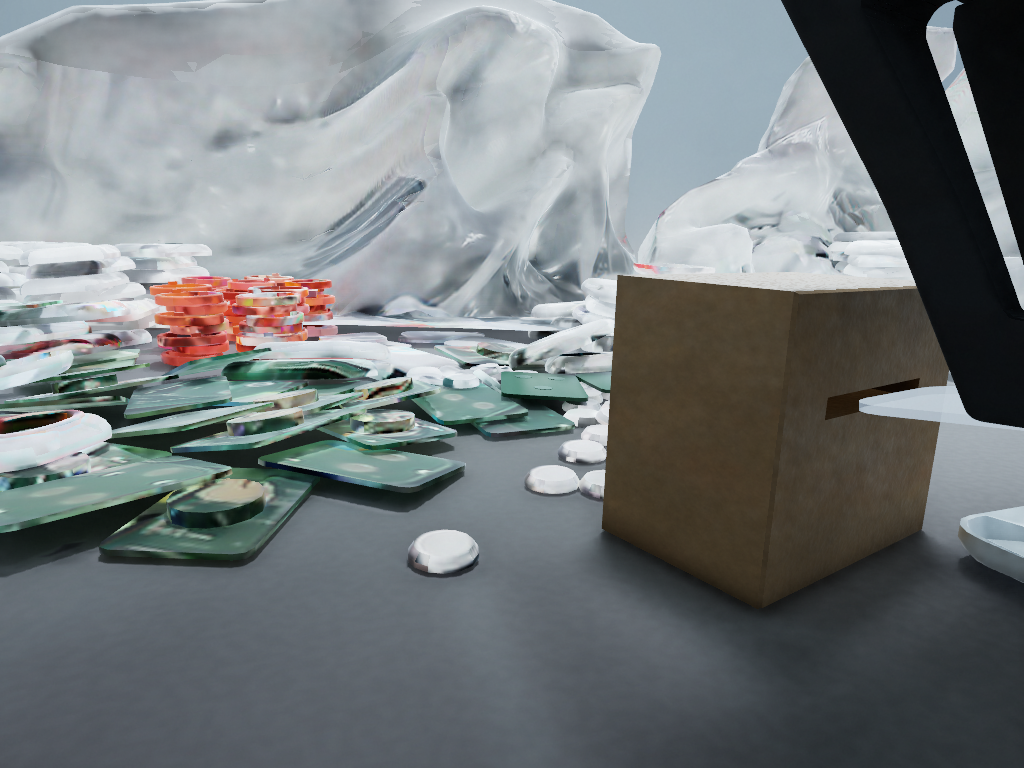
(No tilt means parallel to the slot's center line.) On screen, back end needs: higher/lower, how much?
Lower, 7°
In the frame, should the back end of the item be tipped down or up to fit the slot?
down
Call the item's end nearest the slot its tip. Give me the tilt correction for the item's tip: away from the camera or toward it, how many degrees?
Toward the camera, 7°
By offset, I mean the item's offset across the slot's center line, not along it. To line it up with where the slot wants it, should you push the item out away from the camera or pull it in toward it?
Pull in
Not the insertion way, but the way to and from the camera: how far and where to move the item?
3.2 mm closer to the camera
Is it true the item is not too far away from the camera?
No
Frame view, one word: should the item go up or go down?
down
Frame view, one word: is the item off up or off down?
up
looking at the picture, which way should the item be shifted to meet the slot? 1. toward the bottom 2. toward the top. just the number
1
